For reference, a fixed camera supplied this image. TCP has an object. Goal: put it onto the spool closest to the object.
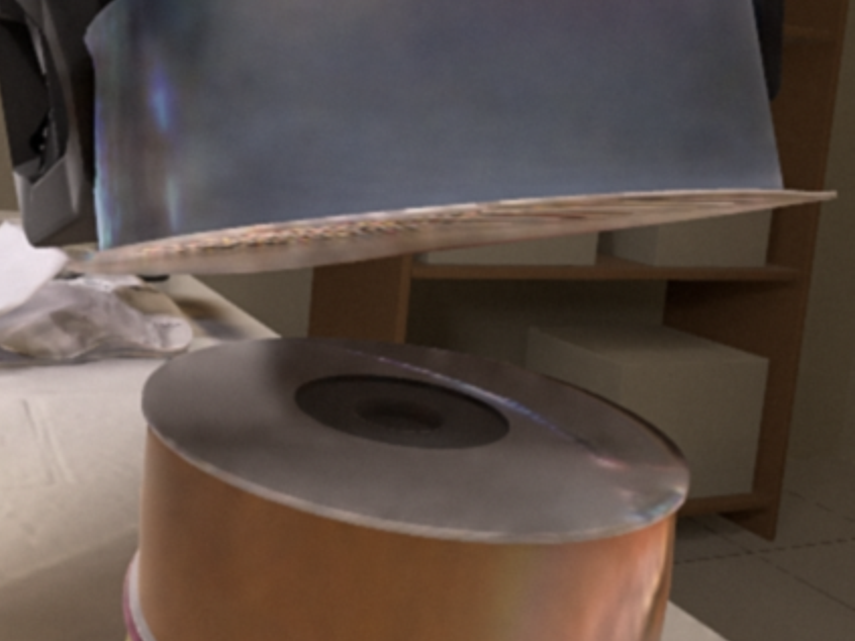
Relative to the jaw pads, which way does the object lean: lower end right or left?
Left
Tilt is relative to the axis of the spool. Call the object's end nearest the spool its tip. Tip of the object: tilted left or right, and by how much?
Right by 12.3°
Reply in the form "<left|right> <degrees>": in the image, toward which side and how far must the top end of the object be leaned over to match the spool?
right 12.3
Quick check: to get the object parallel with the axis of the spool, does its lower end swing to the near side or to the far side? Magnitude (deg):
Far side, 9.9°
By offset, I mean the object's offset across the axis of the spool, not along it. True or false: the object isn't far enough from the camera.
True
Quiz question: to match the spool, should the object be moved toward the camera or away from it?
Away from it
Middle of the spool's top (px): [398, 407]
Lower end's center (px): [410, 250]
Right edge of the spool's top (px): [682, 449]
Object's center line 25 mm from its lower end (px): [386, 59]
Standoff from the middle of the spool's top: 2.18 cm
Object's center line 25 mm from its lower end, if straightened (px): [429, 52]
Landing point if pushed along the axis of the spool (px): [394, 416]
